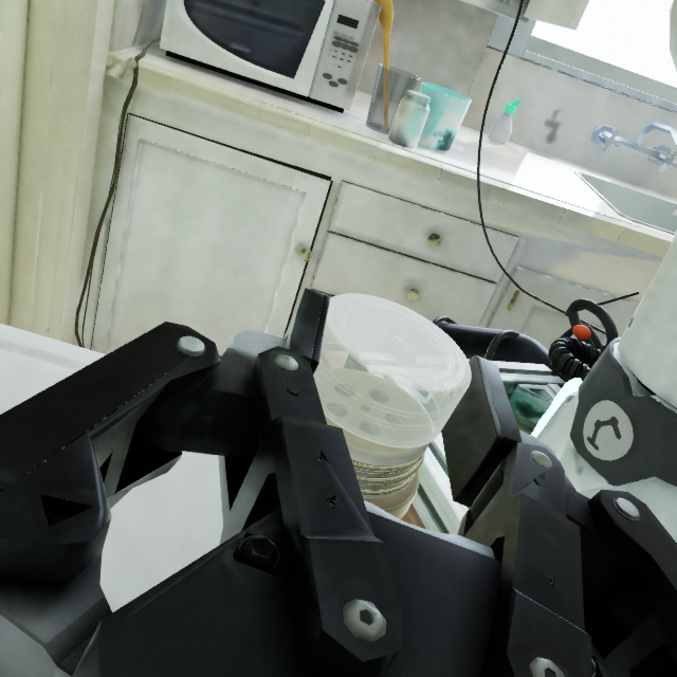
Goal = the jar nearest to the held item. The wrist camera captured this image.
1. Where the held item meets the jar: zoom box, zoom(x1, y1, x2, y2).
zoom(230, 260, 520, 550)
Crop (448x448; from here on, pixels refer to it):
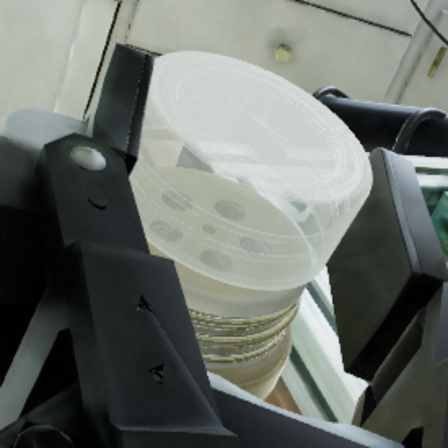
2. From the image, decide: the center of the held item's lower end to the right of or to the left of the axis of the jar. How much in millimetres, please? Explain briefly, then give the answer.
Lower end at (216, 201), jar at (209, 227)
Gap along the axis ≈ 4.6 mm
Pushed straight on, it lands at (208, 222)
Its miss has a component of 2.7 px to the left
Scale that way ≈ 5.57 px/mm
Offset = 2.7 / 5.57 = 0.5 mm
Answer: 0.5 mm left
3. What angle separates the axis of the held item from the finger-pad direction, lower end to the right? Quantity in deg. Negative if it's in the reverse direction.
0
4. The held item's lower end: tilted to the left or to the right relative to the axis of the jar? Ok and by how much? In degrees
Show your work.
Lower end at (216, 201)
10 mm back along its center line: (240, 158)
If it were straight, that would be at (234, 155)
The difference has a component of 6.4 px to the right
At about 5.77 px/mm, that's 6.4 / 5.77 = 1.1 mm
Its tail end leans asin(1.1 / 10) = 6° that way, so its lower end points to the left
Answer: 6 deg left
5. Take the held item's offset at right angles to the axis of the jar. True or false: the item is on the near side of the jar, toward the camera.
False
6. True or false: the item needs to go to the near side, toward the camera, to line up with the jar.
True
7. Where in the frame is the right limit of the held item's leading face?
(326, 257)
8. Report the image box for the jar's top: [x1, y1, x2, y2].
[104, 163, 312, 303]
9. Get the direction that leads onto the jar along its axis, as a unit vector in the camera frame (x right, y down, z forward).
[-0.28, 0.84, 0.46]
